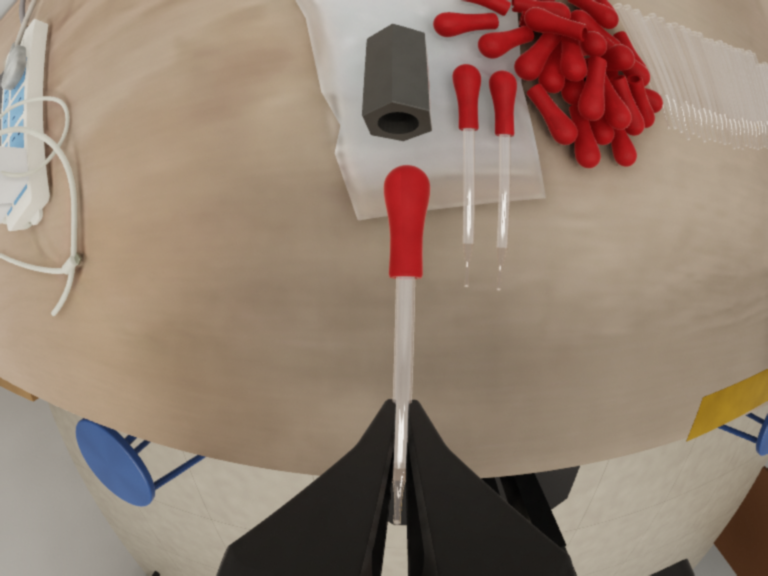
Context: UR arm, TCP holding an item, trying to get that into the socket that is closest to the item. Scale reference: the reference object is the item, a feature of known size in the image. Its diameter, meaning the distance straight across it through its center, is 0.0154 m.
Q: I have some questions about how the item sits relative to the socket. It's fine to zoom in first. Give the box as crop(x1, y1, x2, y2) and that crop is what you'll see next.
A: crop(200, 0, 540, 340)
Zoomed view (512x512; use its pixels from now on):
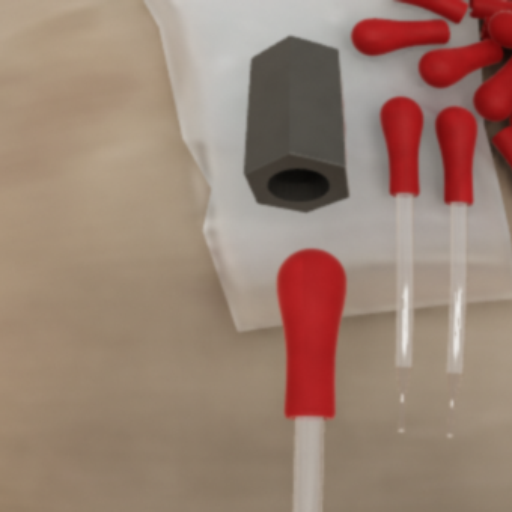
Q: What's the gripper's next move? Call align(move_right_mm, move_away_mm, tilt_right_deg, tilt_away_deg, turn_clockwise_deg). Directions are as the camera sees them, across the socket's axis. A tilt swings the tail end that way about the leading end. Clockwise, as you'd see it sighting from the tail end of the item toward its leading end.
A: align(-3.2, 9.5, 1, 0, 0)
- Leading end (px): (311,251)
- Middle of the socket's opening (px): (298,186)
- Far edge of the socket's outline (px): (298,201)
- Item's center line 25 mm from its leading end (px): (310,359)
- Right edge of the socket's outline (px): (329,186)
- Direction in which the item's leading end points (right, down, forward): [0.03, -1.00, 0.09]
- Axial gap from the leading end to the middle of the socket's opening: 0.024 m
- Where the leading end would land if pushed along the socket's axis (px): (311,165)
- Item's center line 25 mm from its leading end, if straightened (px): (312,359)
